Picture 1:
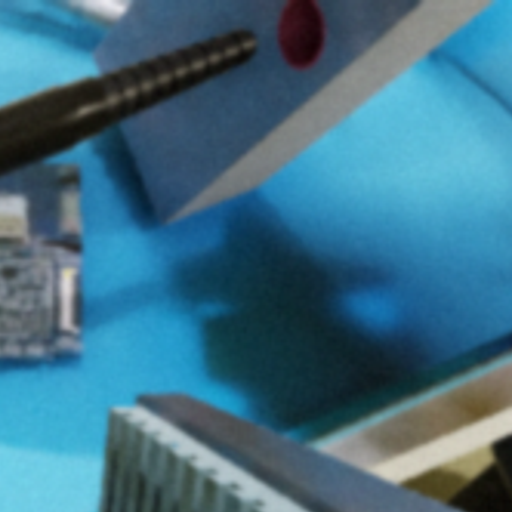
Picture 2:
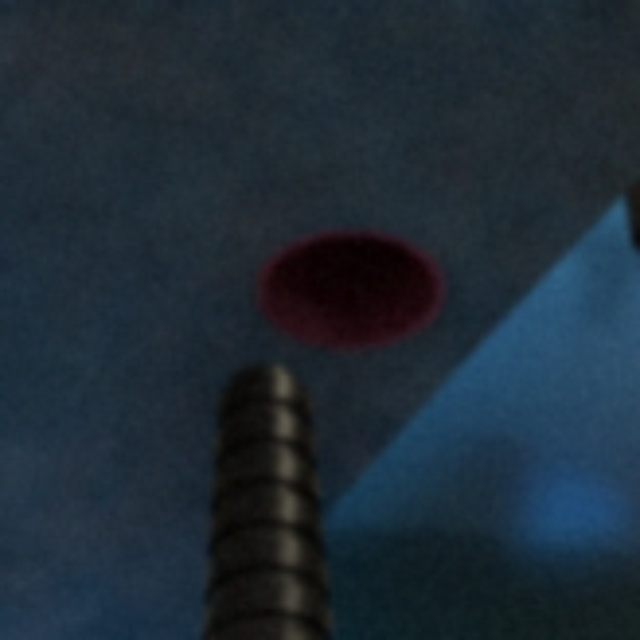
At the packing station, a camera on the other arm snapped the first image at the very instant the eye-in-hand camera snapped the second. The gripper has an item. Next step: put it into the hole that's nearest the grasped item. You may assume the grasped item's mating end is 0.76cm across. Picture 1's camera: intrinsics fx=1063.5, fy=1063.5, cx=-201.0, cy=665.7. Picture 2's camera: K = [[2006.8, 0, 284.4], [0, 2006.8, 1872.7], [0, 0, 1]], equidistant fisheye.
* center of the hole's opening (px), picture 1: [300, 33]
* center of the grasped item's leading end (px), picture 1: [248, 43]
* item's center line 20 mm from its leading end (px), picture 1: [163, 77]
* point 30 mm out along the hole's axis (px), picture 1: [169, 83]
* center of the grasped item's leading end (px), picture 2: [263, 385]
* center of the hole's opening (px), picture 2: [350, 291]
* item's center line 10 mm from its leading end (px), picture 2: [265, 487]
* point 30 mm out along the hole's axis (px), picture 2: [359, 606]
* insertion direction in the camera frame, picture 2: [0.00, -1.00, 0.00]
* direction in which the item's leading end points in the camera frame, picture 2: [-0.01, -1.00, -0.01]
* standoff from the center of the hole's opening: 6.4 mm
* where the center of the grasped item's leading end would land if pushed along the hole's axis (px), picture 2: [263, 325]
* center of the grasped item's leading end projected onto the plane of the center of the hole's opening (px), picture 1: [275, 33]
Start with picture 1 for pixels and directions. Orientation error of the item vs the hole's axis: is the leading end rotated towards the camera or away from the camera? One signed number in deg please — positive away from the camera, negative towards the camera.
0
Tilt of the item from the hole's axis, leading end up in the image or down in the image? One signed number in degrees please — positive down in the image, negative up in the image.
-1
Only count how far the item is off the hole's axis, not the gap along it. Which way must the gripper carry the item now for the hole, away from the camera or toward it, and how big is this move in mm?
Toward the camera, 6.9 mm.
